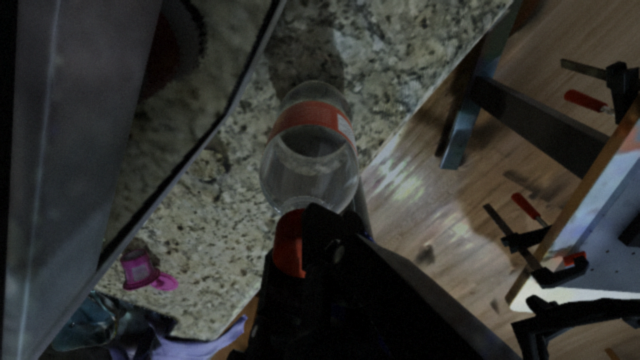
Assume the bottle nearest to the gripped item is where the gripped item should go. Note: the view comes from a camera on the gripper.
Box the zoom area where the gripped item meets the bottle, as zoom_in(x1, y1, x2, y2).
zoom_in(260, 170, 360, 270)
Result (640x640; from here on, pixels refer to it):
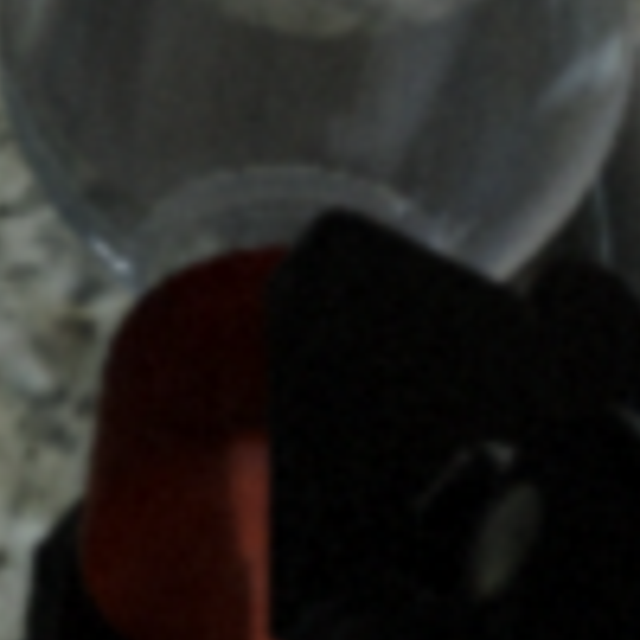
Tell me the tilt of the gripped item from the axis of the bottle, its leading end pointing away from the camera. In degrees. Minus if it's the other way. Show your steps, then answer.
Leading end at [284, 387]
10 mm back along its center line: [280, 475]
If it were straight, that would be at [276, 473]
The difference has a component of 1.7 px further from the camera
At about 9.39 px/mm, that's 1.7 / 9.39 = 0.2 mm
Its back end leans asin(0.2 / 10) = 1° that way, so its leading end points nearer to the camera
So: -1
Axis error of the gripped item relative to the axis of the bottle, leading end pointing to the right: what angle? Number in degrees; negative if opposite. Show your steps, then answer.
Leading end at [284, 387]
10 mm back along its center line: [280, 475]
If it were straight, that would be at [276, 473]
The difference has a component of 4.3 px to the right
At about 12.84 px/mm, that's 4.3 / 12.84 = 0.3 mm
Its back end leans asin(0.3 / 10) = 2° that way, so its leading end points to the left
So: -2
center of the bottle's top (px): [287, 330]
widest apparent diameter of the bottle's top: 378 px
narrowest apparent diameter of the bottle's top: 287 px
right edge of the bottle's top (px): [475, 348]
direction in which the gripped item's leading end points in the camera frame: [-0.01, -0.55, 0.84]
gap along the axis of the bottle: 9.6 mm
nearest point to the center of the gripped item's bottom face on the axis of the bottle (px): [280, 405]
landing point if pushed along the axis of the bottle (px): [292, 312]
